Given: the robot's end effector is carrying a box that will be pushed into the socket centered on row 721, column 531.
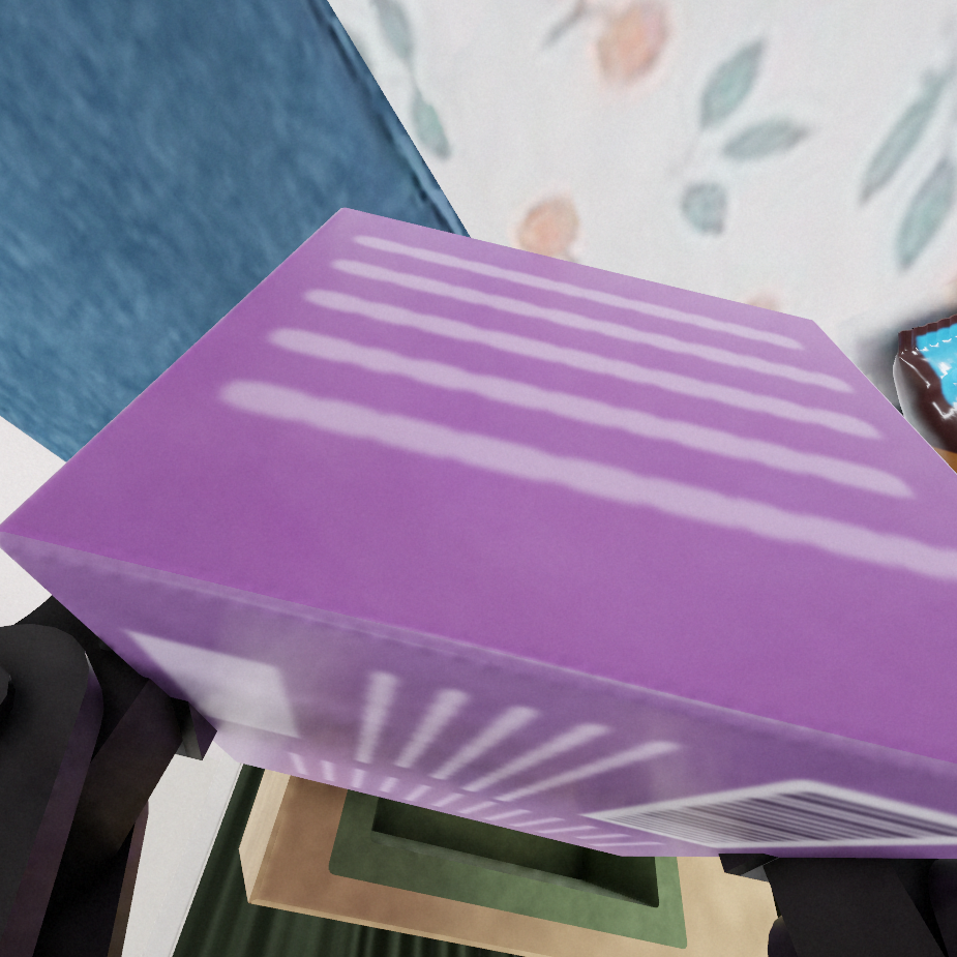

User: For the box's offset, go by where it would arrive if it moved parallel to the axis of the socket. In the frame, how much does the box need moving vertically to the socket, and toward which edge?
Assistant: 16 mm, toward the bottom edge
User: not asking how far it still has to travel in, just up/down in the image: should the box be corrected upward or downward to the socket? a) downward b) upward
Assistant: a
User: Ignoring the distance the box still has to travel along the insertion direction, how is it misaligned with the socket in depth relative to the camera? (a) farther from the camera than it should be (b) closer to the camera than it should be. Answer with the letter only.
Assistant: b
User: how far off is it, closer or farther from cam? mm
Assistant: closer, 24 mm
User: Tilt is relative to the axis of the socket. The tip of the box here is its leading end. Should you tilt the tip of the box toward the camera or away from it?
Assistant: toward
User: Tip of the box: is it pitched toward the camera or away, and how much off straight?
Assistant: Away, 11°
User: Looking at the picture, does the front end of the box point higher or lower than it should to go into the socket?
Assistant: lower
